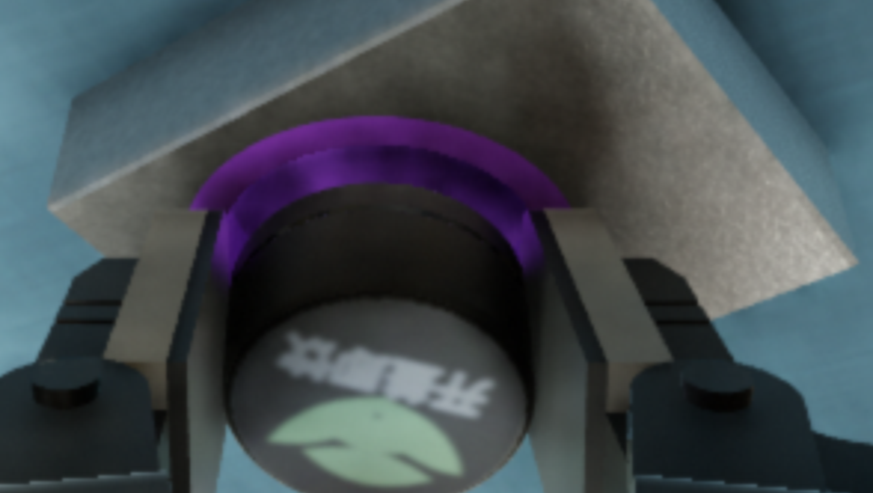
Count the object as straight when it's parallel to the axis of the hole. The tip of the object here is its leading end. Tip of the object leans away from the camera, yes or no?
Yes
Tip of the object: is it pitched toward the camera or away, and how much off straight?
Away, 9°
